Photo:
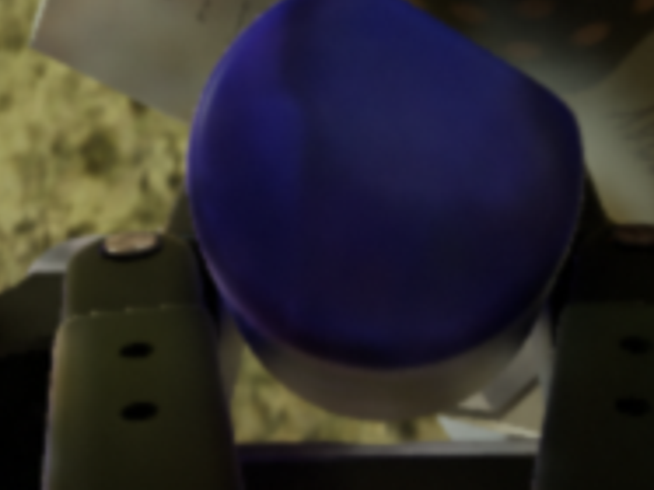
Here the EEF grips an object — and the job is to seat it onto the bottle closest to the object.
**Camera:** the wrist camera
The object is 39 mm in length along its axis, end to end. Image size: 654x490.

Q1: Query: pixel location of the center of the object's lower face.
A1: (385, 244)

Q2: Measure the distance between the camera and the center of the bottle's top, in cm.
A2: 19.1 cm

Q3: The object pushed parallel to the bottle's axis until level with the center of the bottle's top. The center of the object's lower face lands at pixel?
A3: (470, 292)

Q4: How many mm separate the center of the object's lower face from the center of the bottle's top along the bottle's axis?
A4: 34.3 mm

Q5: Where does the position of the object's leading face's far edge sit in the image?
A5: (247, 161)

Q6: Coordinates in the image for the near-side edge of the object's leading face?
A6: (532, 331)

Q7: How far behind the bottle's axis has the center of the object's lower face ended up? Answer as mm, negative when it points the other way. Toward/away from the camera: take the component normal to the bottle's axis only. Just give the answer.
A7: 1.9

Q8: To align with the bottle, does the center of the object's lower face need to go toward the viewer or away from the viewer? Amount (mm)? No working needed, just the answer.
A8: 1.9 mm toward

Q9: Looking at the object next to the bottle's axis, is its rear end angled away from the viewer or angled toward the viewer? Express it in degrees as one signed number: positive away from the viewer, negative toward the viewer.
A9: -16

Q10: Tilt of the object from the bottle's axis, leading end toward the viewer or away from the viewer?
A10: Away

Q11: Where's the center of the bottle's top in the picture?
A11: (472, 322)

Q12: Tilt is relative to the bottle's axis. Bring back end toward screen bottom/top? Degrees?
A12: Toward screen bottom, 9°

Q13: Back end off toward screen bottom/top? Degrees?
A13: Toward screen top, 9°

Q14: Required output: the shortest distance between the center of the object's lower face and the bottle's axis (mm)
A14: 3.5
